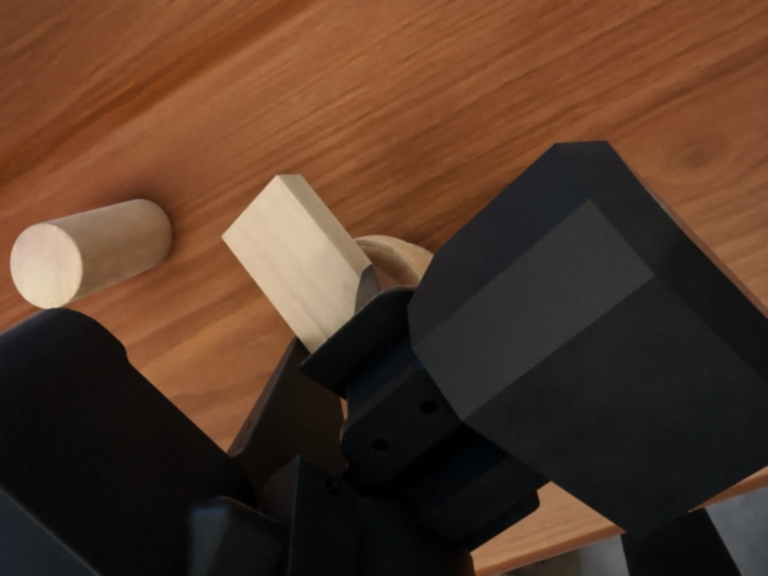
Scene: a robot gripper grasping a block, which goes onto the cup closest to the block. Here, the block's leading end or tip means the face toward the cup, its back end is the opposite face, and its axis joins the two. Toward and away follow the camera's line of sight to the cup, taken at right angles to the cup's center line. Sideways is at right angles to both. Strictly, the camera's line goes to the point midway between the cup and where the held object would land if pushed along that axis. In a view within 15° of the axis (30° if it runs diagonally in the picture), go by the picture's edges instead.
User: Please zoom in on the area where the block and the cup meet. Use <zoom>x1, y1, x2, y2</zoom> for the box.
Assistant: <zoom>160, 120, 540, 500</zoom>
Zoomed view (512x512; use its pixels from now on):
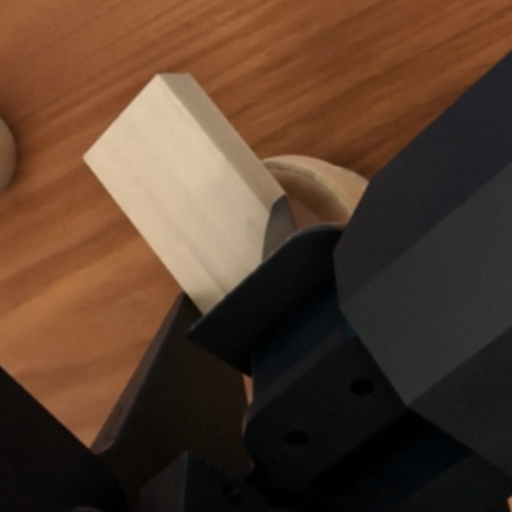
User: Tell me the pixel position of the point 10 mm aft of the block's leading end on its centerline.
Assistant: [246, 264]
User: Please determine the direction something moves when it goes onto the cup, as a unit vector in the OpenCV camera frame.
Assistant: [0.25, -0.09, 0.96]
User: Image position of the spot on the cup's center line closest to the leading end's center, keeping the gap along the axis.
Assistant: [265, 259]
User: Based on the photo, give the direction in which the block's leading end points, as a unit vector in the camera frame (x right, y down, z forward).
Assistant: [0.40, -0.15, 0.90]
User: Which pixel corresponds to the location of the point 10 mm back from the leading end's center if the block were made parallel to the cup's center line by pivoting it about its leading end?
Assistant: [253, 262]
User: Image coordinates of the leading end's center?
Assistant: [265, 256]
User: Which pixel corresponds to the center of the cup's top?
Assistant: [273, 256]
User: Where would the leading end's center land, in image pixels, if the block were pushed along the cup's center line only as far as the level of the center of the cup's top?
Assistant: [273, 253]
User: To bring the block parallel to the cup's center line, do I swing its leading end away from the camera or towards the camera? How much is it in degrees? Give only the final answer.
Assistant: Away, 10°
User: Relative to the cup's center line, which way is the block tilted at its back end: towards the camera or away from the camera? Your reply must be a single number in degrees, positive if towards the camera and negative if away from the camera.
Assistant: -10
